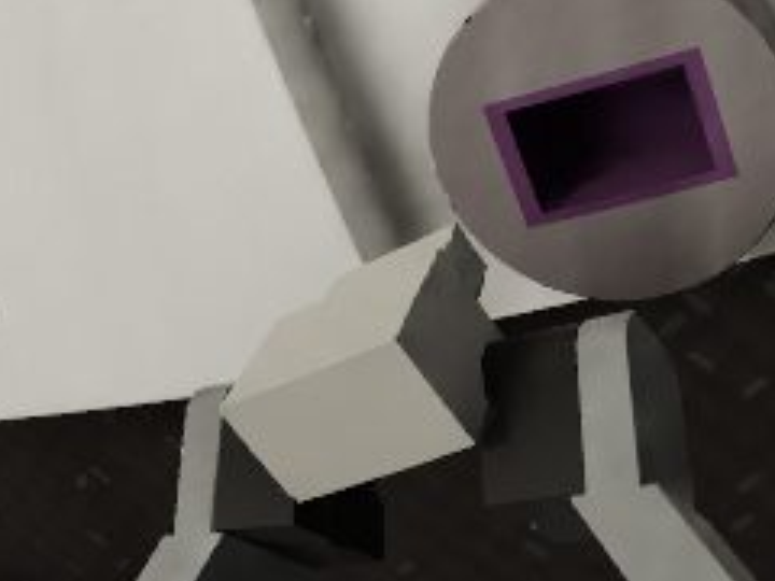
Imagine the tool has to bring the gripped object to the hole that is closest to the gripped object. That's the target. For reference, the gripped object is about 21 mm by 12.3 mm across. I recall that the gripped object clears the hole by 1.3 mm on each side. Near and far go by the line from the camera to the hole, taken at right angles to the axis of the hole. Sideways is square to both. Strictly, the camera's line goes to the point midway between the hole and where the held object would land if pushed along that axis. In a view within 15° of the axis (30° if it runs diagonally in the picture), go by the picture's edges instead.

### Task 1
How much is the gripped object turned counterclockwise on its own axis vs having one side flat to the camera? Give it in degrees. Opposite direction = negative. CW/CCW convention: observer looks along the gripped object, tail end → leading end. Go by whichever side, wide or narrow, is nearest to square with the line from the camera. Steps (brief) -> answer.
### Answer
Across its leading end, its midline runs from (394, 251) to (435, 308)
Square to the camera, that would run from (381, 263) to (448, 297)
So it's rolled about 34° clockwise
Final answer: -34

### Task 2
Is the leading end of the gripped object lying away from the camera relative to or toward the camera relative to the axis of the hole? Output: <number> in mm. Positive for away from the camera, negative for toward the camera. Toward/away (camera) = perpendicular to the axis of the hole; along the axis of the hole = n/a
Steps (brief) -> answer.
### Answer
Leading end at (415, 280), hole at (610, 141)
Gap along the axis ≈ 26.8 mm
Pushed straight in, it lands at (468, 177)
Its miss has a component of 85.5 px away from the camera
Scale that way ≈ 7.01 px/mm
Offset = 85.5 / 7.01 = 12.2 mm
Final answer: +12.2

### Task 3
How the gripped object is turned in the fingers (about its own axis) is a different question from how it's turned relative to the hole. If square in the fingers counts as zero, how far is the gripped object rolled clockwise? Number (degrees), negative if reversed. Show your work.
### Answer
Across its leading end, its midline runs from (394, 251) to (435, 308)
Square in the fingers, that would run from (400, 248) to (429, 310)
So it's rolled about 12° counterclockwise
Final answer: -12

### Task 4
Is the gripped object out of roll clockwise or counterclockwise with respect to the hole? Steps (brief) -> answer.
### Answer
Across its leading end, its midline runs from (394, 251) to (435, 308)
Matched to the hole, that would run from (401, 248) to (428, 310)
So it's rolled about 12° counterclockwise
Final answer: Counterclockwise
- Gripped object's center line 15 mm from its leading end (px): (375, 359)
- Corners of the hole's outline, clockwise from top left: (504, 112), (683, 63), (716, 170), (542, 213)
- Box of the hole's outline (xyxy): [504, 63, 716, 213]
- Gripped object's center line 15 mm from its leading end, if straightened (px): (375, 356)
